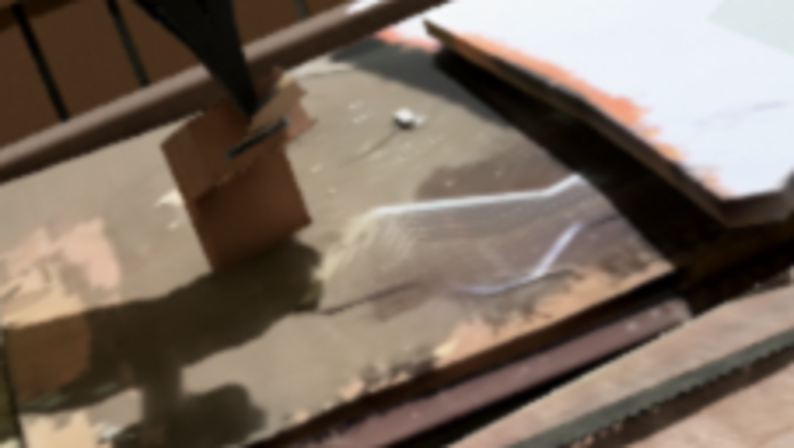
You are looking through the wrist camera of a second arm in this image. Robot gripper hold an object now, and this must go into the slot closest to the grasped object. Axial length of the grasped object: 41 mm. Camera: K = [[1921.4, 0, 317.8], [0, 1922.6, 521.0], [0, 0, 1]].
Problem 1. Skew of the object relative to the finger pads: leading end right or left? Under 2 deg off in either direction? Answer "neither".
Left
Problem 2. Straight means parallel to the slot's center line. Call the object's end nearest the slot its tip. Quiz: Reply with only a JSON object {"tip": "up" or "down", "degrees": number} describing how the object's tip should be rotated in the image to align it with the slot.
{"tip": "up", "degrees": 10.5}
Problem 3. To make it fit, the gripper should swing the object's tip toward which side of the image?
Left
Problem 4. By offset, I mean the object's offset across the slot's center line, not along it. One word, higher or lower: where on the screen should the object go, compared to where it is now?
lower
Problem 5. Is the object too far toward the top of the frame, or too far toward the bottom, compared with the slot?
Too far toward the top
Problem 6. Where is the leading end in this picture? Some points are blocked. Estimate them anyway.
[268, 122]
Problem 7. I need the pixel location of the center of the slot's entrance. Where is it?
[256, 138]
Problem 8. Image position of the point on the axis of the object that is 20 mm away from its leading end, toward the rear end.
[279, 100]
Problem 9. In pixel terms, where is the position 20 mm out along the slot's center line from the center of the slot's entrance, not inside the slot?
[271, 127]
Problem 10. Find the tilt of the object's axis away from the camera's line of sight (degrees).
24.9
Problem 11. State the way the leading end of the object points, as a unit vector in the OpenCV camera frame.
[-0.22, 0.18, 0.96]
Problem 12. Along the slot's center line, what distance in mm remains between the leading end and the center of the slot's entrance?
Hard to tell at this size: roughly 0 to 56 mm. A closer look would help.
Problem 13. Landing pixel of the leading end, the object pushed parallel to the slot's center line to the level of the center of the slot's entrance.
[266, 123]
